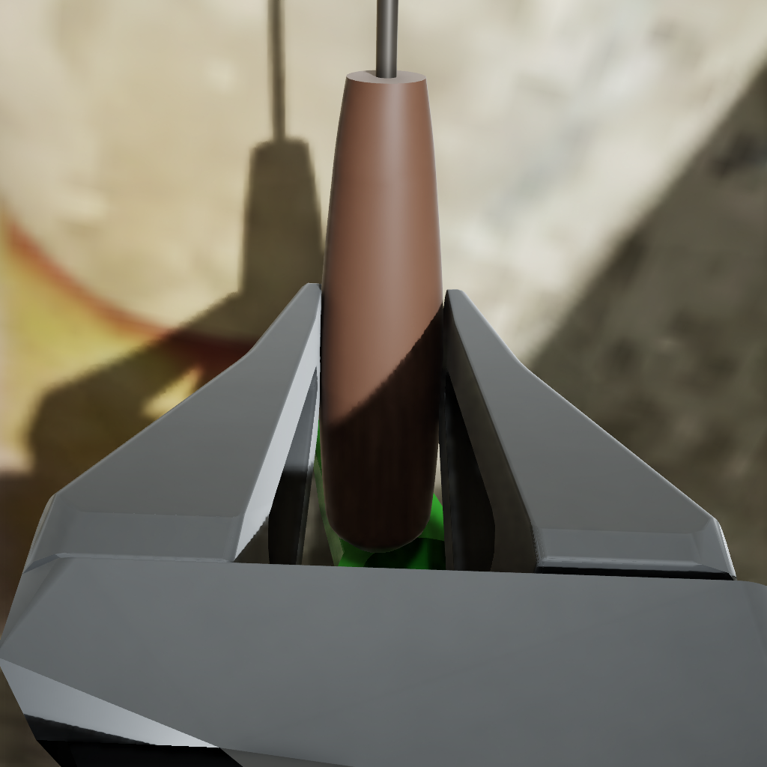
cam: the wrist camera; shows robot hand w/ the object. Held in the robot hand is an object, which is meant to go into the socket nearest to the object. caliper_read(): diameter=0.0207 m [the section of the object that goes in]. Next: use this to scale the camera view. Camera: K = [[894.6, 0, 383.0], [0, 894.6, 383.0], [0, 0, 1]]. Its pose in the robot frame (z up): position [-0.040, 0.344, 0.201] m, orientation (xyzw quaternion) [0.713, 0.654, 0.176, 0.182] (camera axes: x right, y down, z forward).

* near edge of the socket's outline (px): x=421, y=614

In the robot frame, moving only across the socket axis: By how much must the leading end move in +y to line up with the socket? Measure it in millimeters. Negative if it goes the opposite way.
6.9

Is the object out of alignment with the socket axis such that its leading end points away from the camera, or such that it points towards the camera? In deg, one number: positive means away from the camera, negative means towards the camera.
-1

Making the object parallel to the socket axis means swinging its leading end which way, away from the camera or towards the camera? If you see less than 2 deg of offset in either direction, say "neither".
neither
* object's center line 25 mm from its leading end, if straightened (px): x=365, y=424

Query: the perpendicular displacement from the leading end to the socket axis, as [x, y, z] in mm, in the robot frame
[0.0, 6.9, 4.3]

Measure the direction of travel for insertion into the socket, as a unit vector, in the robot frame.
[1.00, 0.00, 0.00]
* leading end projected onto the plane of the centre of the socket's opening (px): x=380, y=562
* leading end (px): x=377, y=533

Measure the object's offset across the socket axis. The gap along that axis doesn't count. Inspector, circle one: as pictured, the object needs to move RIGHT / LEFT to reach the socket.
Right

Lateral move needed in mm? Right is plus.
6.7 mm
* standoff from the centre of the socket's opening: 7.2 mm

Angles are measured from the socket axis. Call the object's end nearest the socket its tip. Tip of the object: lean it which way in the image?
Right
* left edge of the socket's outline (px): x=359, y=579
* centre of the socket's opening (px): x=416, y=574

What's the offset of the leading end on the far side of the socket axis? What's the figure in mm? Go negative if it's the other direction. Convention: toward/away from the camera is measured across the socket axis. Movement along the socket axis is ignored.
4.6

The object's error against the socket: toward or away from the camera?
Away
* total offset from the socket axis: 8.2 mm
